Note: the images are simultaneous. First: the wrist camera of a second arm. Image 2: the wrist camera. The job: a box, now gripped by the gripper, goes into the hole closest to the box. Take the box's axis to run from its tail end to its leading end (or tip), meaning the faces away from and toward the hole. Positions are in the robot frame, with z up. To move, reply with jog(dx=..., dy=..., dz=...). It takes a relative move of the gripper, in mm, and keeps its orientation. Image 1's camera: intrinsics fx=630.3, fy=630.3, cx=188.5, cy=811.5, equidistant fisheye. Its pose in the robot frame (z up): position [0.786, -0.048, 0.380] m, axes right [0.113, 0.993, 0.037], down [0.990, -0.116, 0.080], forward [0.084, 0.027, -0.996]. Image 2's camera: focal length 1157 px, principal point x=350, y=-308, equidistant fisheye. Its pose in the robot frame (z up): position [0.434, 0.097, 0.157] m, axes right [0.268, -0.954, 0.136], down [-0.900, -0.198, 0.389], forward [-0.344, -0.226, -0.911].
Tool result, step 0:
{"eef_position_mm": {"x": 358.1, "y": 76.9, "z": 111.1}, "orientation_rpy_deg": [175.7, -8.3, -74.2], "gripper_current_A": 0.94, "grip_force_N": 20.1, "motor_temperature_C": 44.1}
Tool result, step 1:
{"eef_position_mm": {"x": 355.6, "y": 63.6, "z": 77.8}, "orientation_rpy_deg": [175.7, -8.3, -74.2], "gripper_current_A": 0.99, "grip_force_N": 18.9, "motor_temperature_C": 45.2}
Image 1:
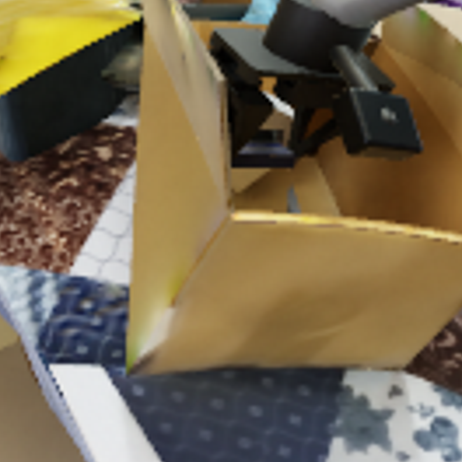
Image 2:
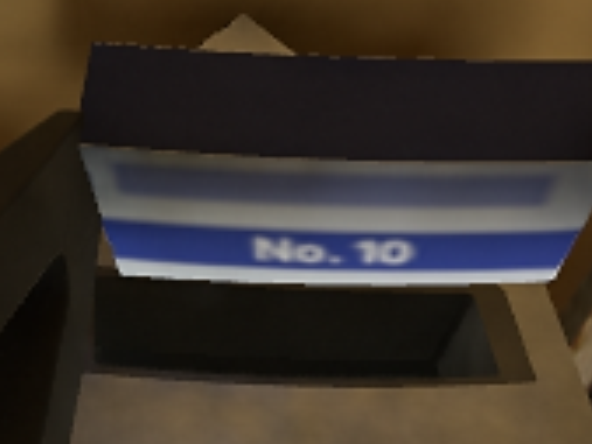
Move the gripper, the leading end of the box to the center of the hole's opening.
jog(dx=-19.4, dy=-0.2, dz=0.0)
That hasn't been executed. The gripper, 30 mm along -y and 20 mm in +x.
jog(dx=20.0, dy=-30.0, dz=0.0)
